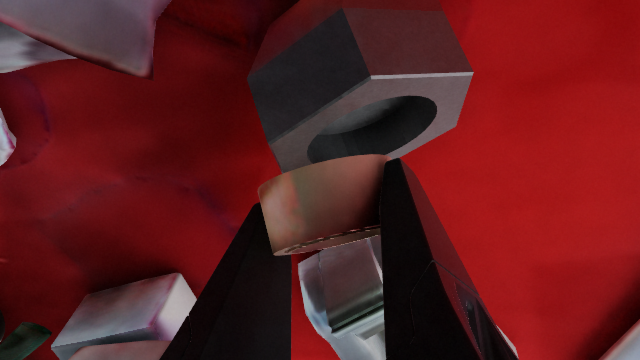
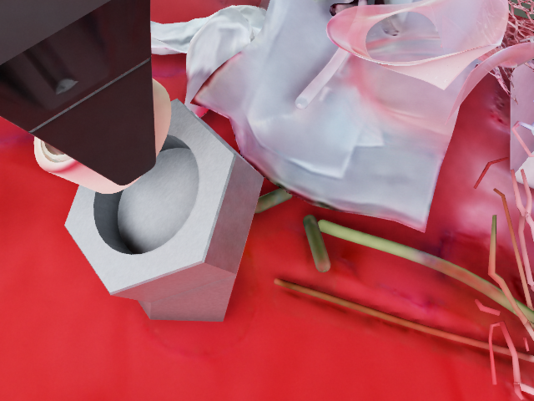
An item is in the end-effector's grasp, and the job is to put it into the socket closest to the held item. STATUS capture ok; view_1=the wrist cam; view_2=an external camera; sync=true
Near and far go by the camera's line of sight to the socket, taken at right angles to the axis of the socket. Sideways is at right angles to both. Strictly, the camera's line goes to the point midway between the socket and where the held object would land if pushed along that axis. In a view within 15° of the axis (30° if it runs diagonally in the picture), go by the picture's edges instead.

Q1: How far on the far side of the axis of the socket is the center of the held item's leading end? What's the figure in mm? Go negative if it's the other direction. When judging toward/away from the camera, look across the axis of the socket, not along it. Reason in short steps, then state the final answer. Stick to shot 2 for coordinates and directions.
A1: Shot 2: leading end at (126, 136), socket at (144, 192)
Shot 1: leading end at (324, 174), socket at (372, 134)
Let g be the gap along the axis, d the offset away from shot 2's camera, and s the offset downward in shot 2
s ≈ -11.6 mm
In shot 2 it looks 11.8 mm out along the axis: 0.67 g + 0.74 d + 0.04 s = 11.8
In shot 1 it looks -15.5 mm across the axis (right is positive): -0.81 d + 0.59 s = -15.5
Solving: g = 6.5 mm, d = 10.7 mm
So: 10.7
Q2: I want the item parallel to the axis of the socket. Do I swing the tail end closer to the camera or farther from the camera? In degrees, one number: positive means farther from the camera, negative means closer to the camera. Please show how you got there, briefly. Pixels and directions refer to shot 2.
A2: If it were straight, the item would be seen about 47° from end-on
It's seen about 55° from end-on
Its tail end leans 55 - 47 = 8° farther from the camera, so its leading end points closer to the camera
So: -8
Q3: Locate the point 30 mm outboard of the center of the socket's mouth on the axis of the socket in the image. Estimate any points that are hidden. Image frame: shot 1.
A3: (413, 237)
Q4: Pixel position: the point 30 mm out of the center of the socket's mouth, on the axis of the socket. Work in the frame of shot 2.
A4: (67, 153)
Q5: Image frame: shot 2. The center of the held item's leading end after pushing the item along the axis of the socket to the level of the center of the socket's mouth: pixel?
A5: (140, 145)
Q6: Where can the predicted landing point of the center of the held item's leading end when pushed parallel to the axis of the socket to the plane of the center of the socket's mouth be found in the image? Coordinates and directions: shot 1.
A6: (316, 152)
